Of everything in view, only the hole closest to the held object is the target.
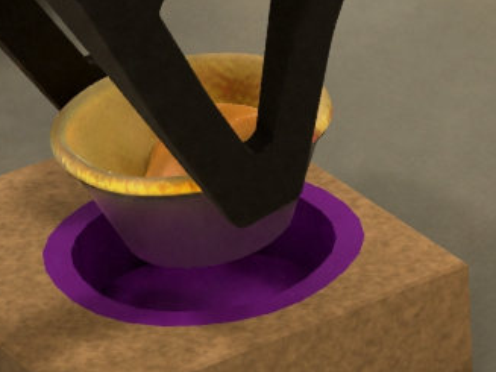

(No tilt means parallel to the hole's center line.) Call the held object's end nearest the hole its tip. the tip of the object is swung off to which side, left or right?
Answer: right
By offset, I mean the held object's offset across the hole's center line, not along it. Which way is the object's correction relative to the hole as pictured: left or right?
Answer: Left
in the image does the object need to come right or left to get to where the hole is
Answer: left
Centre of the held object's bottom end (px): [210, 230]
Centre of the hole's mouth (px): [203, 245]
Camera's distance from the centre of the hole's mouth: 66.1 cm
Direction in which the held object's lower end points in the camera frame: [0.13, 0.89, 0.43]
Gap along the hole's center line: 3 mm
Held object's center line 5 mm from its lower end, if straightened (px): [208, 207]
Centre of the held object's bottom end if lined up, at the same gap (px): [202, 232]
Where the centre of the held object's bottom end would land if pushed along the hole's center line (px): [211, 244]
